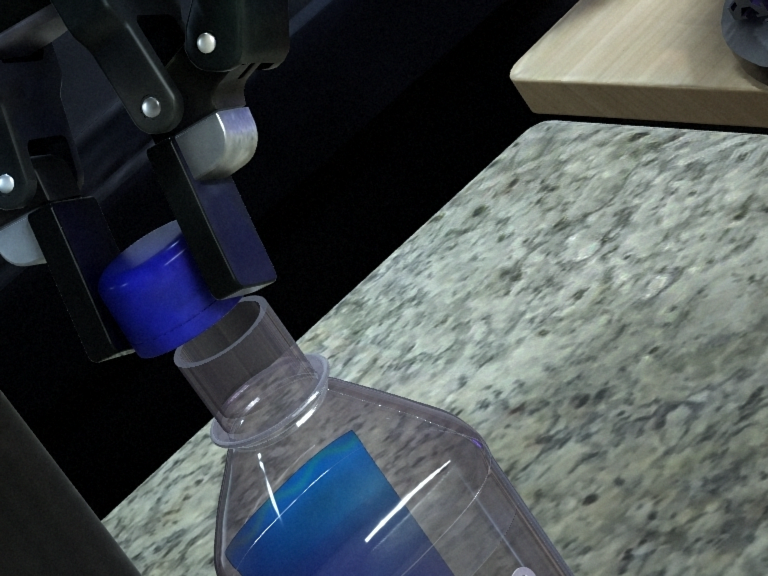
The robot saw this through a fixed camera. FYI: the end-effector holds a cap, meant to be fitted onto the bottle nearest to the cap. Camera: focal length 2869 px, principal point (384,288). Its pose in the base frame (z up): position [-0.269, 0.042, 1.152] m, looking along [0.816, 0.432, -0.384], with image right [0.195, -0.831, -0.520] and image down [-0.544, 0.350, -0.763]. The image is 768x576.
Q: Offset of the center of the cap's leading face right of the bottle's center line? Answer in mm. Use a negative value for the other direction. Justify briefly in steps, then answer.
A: Bottom at (193,319), bottle at (220,331)
Gap along the axis ≈ 6.0 mm
Pushed straight on, it lands at (208,339)
Its miss has a component of 14.6 px left
Scale that way ≈ 4.4 px/mm
Offset = 14.6 / 4.4 = 3.3 mm
Answer: -3.3

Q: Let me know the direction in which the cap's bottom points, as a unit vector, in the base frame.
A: [-0.11, -0.04, -0.99]

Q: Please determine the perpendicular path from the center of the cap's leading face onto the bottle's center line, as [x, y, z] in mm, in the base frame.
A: [1.4, -3.0, 0.0]

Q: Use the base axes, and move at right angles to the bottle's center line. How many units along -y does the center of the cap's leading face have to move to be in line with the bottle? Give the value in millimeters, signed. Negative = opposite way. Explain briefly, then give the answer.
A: Move right ≈ 3.3 mm, along [0.52, -0.85, 0.00]
Move farther from the camera ≈ -0.3 mm, along [0.85, 0.52, 0.00]
y: 3.3 × -0.85 + -0.3 × 0.52 = -3.0 mm
Answer: 3.0

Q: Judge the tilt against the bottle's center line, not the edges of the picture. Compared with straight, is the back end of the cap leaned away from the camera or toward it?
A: Away from the camera

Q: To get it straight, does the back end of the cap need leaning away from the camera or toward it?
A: Toward the camera
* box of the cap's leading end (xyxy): [138, 280, 248, 358]
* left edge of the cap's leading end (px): (138,356)
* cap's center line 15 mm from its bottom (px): (157,266)
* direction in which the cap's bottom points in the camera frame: [0.53, 0.80, 0.27]
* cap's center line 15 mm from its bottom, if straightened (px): (157,268)
